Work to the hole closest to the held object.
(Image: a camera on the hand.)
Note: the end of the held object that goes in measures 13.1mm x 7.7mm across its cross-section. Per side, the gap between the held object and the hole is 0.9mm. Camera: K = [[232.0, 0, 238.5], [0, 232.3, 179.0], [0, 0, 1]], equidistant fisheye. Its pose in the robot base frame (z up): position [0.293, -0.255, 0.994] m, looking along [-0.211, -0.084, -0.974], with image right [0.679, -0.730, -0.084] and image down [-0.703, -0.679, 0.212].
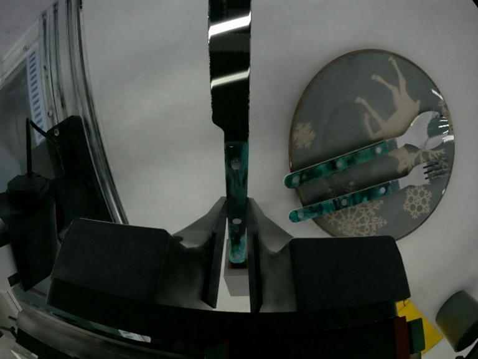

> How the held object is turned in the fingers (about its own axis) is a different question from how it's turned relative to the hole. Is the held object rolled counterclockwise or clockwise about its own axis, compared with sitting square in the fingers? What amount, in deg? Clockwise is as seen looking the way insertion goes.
counterclockwise, 1.6°

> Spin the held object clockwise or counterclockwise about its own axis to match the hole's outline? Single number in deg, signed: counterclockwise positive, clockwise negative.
-1.3

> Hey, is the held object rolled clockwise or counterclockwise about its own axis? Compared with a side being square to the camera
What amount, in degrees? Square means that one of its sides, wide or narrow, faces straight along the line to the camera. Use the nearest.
clockwise, 0.7°

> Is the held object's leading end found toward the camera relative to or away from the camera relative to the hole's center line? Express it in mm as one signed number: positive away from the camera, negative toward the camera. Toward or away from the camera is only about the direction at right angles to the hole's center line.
1.2

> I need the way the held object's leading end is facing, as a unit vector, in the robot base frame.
[-0.67, -0.56, -0.48]

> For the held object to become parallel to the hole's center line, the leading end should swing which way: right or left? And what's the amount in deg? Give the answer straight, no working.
right, 5.9°

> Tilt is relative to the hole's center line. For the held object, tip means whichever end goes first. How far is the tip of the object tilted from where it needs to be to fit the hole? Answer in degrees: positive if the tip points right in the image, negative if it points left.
-5.9°

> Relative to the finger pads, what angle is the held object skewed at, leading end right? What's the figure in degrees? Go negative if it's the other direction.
1.2

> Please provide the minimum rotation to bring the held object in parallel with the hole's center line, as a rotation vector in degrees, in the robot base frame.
[-5, 0, 6]

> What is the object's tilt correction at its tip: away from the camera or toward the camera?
The tip needs 4.9° toward the camera.

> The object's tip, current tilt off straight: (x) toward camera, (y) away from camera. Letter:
y

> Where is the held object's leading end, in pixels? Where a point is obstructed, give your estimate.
(237, 259)

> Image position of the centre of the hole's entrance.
(238, 264)

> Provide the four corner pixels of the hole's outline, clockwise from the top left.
(230, 259), (246, 259), (246, 268), (229, 268)

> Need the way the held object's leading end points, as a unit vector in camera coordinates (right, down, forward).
[0.00, 0.75, 0.66]

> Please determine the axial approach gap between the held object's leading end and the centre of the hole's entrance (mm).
5.4 mm

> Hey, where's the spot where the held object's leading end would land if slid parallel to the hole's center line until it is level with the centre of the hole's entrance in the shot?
(238, 262)
